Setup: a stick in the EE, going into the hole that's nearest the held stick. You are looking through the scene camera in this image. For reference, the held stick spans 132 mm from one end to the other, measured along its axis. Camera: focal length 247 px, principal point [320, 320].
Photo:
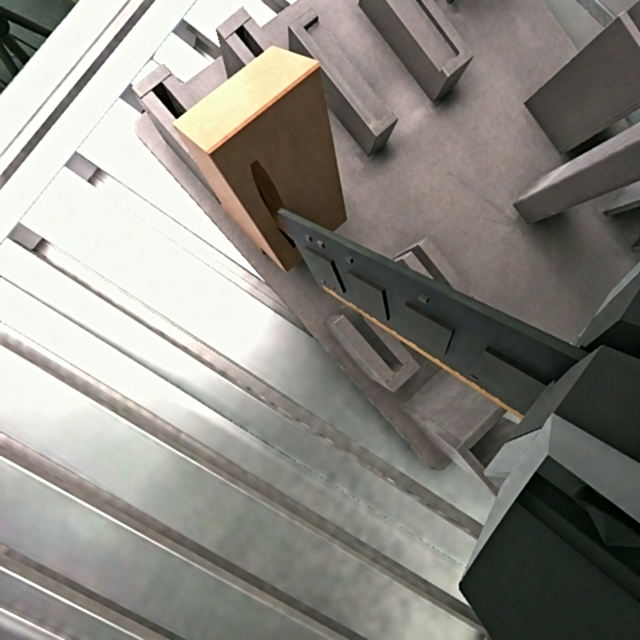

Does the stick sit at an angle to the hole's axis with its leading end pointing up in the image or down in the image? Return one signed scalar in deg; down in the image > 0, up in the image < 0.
+9

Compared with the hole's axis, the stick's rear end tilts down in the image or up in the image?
Up

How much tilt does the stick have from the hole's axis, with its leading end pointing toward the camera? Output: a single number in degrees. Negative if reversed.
-5

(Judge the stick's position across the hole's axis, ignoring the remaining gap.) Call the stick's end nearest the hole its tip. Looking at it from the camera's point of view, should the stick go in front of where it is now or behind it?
front

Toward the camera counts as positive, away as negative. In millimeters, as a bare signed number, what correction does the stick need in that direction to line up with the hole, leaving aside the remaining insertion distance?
1.4

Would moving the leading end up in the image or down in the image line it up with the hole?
Up

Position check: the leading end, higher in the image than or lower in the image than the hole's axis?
Lower

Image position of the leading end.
[304, 254]

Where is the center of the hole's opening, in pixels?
[278, 212]

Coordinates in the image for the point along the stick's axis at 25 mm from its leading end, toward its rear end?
[376, 296]

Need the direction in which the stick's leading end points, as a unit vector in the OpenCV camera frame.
[-0.68, -0.51, 0.52]

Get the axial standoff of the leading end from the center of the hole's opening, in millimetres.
15.4

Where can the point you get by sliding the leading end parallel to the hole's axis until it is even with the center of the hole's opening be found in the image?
[273, 226]

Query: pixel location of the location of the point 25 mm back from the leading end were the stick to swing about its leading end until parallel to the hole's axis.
[368, 312]
